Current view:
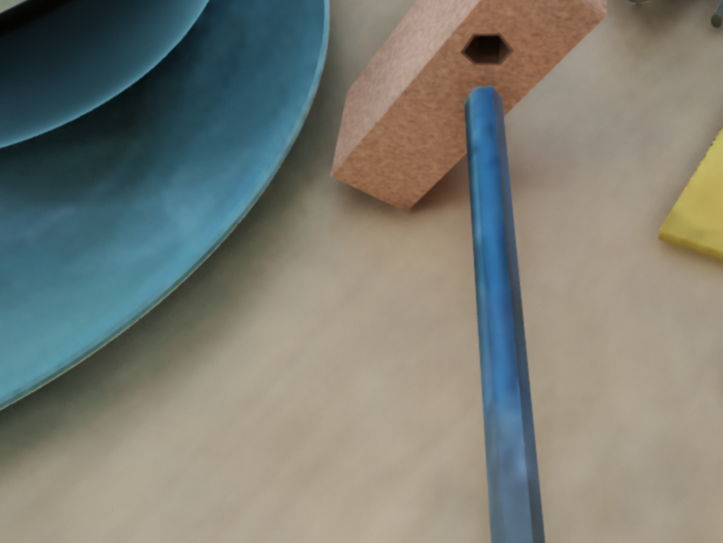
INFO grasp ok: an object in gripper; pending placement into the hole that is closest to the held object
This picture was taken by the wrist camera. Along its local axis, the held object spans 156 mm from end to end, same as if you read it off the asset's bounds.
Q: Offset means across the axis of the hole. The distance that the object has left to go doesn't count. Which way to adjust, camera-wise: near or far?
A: Far.
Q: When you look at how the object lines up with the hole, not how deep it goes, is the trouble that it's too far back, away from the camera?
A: No
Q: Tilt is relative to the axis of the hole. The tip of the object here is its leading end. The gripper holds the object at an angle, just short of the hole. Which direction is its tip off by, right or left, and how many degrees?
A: Left, 6 degrees
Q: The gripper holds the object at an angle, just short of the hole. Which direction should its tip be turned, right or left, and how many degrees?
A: Right, 6 degrees
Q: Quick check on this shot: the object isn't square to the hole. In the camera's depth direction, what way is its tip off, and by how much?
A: Away from the camera, 3°
